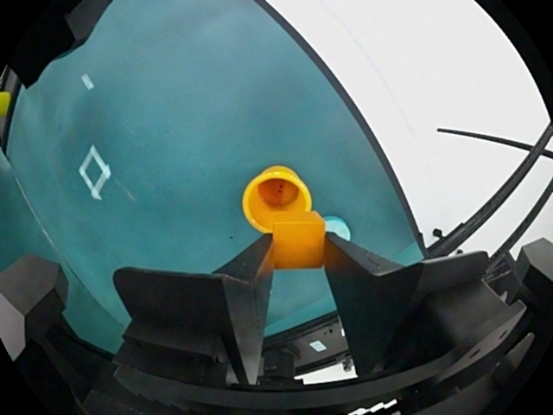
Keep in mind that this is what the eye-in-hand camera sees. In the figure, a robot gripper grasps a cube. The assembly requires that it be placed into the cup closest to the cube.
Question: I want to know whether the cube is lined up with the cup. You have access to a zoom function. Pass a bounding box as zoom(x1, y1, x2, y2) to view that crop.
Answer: zoom(200, 170, 380, 350)
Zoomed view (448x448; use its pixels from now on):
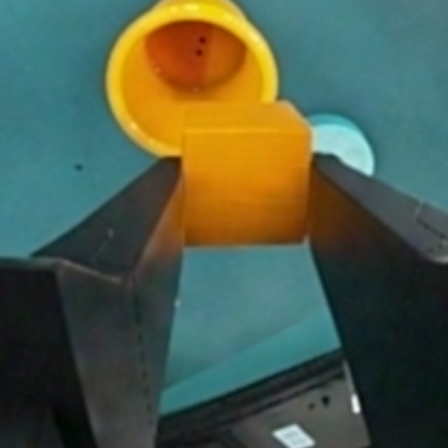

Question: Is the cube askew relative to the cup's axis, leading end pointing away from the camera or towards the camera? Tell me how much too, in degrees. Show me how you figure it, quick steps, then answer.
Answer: If it were straight, the cube would be seen about 29° from end-on
It's seen about 18° from end-on
Its rear end leans 29 - 18 = 11° towards the camera, so its leading end points away from the camera
Answer: 11° away

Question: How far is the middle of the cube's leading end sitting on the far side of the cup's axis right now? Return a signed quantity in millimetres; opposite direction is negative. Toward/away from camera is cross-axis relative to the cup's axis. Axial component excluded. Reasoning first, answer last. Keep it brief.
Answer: Leading end at (235, 152), cup at (191, 89)
Gap along the axis ≈ 58.8 mm
Pushed straight in, it lands at (228, 70)
Its miss has a component of 19.1 px towards the camera
Scale that way ≈ 2.71 px/mm
Offset = 19.1 / 2.71 = 7.0 mm
Answer: -7.0

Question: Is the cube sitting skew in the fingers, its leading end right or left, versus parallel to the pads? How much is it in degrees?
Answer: 1° left

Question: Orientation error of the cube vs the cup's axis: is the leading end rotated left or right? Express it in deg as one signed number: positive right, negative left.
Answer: -3

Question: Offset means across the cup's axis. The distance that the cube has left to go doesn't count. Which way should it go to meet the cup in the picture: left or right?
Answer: Left

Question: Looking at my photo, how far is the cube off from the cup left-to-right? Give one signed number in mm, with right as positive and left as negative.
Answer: +12.9 mm

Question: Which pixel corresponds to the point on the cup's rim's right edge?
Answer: (263, 90)

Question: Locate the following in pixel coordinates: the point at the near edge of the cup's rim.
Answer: (191, 17)

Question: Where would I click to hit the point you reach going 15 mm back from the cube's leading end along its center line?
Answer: (241, 173)

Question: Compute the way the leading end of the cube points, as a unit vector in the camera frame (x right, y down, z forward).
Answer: [-0.01, -0.19, 0.98]

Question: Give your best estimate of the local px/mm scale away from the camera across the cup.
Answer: 2.7

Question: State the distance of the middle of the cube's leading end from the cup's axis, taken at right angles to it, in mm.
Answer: 14.7
